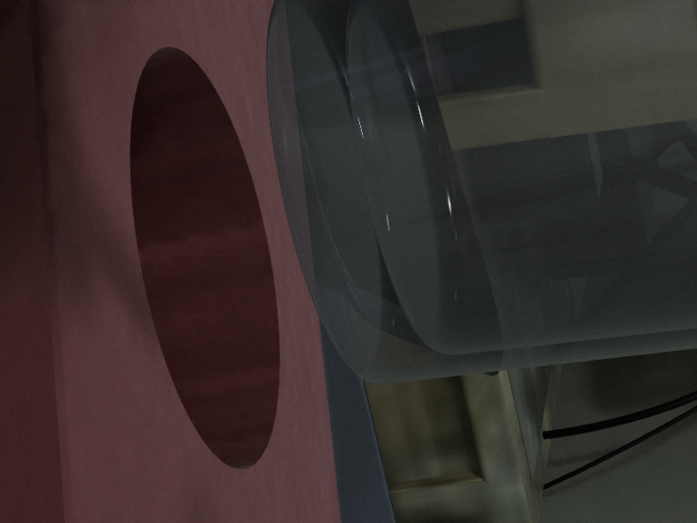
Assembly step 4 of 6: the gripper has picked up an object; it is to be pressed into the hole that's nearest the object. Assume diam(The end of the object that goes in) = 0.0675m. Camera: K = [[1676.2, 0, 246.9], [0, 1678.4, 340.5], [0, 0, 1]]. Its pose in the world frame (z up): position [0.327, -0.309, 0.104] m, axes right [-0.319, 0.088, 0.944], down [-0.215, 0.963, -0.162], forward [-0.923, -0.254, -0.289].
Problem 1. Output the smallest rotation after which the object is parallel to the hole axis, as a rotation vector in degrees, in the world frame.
[-1, 0, 0]

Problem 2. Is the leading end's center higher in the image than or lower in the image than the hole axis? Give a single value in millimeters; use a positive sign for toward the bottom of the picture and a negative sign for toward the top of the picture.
-8

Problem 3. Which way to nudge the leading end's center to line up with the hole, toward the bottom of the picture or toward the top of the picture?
down

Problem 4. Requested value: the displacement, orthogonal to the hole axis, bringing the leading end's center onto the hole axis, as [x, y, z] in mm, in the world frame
[-3.4, 7.1, 0.0]

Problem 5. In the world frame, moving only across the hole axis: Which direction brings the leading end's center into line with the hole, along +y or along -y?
+y

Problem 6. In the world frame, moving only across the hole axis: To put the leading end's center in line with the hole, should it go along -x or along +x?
-x

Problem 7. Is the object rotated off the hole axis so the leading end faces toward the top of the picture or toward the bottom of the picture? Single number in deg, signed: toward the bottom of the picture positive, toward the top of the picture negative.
+1.0

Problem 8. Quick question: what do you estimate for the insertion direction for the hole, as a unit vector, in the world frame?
[0.00, 0.00, -1.00]

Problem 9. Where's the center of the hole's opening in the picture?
[212, 258]

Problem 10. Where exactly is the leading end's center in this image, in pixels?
[328, 184]

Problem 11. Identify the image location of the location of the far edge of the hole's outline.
[268, 244]

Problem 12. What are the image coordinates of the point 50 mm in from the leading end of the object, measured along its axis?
[651, 114]

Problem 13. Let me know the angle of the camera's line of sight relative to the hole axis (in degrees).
72.6°

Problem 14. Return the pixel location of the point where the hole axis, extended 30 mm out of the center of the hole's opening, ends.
[393, 223]

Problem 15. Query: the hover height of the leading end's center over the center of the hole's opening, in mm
21 mm

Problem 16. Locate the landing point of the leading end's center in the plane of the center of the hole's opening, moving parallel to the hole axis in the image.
[201, 210]

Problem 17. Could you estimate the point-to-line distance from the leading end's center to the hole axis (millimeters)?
8 mm
